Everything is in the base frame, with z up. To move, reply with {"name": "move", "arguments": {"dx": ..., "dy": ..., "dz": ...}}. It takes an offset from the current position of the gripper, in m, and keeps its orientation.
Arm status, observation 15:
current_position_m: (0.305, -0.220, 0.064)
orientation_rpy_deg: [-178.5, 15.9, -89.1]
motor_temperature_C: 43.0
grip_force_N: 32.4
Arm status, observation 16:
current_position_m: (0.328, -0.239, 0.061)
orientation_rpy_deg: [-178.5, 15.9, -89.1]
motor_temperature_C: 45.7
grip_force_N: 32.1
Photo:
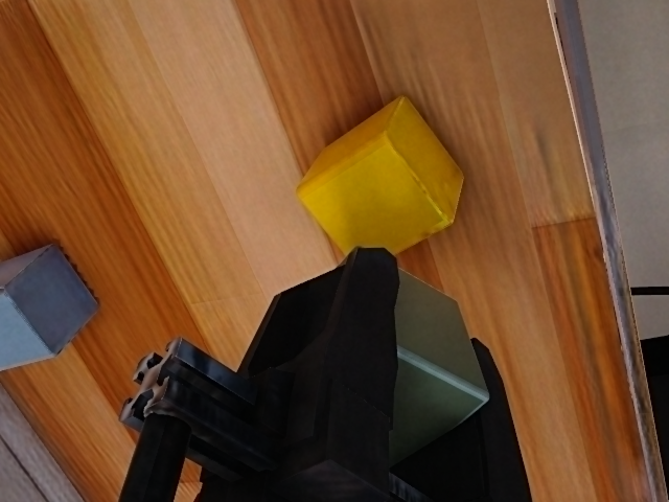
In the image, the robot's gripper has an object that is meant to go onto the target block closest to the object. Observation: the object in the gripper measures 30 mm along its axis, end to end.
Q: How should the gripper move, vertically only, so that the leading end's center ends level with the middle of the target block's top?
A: {"name": "move", "arguments": {"dx": 0.000, "dy": 0.000, "dz": -0.025}}

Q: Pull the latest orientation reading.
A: [-178.5, 15.9, -89.1]

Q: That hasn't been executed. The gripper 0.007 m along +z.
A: {"name": "move", "arguments": {"dx": 0.000, "dy": 0.000, "dz": 0.007}}

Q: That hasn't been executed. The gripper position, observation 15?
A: (0.305, -0.220, 0.064)
